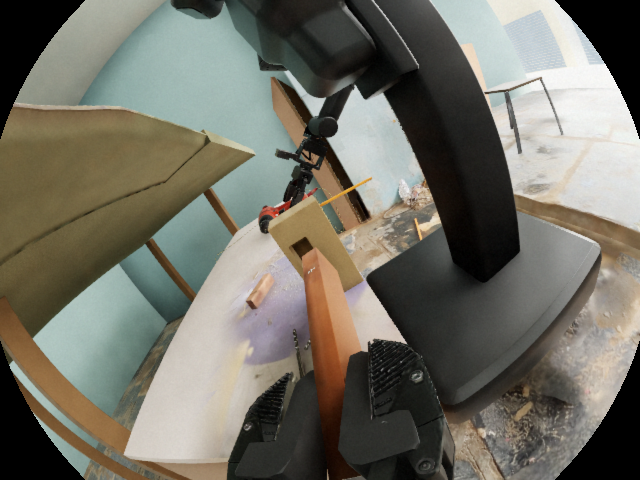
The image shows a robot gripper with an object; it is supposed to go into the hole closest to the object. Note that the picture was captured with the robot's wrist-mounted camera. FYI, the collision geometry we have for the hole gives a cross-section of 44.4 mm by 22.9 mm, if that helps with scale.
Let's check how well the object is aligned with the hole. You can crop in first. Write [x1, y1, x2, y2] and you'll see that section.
[200, 230, 400, 430]
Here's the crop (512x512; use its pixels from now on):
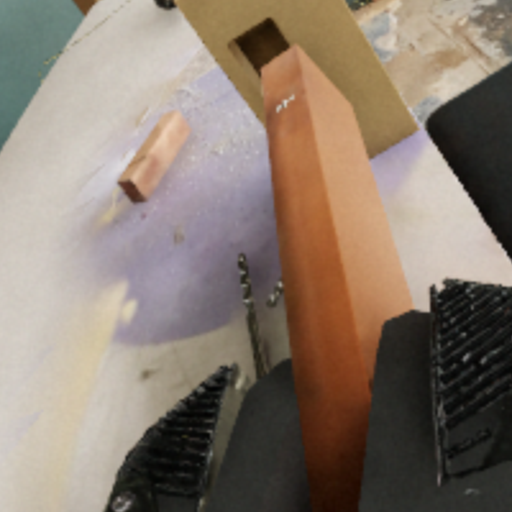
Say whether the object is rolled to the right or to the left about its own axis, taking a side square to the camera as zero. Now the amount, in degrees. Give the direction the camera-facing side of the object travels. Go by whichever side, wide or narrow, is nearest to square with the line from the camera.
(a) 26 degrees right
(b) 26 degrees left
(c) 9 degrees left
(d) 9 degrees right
b
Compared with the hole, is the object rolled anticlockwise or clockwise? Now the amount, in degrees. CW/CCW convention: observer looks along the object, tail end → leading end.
7 degrees anticlockwise
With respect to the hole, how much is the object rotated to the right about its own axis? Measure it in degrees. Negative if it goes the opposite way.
-7
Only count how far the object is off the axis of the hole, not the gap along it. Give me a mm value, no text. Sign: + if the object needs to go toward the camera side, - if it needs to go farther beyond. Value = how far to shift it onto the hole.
3.0
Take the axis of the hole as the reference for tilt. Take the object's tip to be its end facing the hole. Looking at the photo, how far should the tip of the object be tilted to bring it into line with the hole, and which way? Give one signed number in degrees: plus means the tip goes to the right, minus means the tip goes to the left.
-4°
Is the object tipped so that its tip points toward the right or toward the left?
Its tip points toward the right.
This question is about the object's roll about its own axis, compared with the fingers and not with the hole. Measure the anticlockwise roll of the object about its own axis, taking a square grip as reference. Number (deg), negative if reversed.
8
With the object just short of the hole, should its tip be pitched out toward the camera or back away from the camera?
Back away from the camera
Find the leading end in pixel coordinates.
[307, 88]
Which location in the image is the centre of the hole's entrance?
[275, 70]
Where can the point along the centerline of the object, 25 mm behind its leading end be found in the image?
[315, 125]
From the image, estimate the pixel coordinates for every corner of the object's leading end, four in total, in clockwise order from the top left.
[259, 69], [296, 43], [353, 106], [317, 130]
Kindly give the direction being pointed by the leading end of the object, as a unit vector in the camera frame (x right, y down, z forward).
[-0.11, -0.45, 0.89]
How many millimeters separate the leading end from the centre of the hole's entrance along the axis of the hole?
Can't tell exactly from this far: probably 5 to 32 mm. A closer look would help.
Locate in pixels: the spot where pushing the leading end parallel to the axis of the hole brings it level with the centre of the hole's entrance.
[300, 69]
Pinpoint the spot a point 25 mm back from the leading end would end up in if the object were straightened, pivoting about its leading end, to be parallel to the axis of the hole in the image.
[317, 116]
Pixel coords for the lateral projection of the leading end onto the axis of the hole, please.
[279, 90]
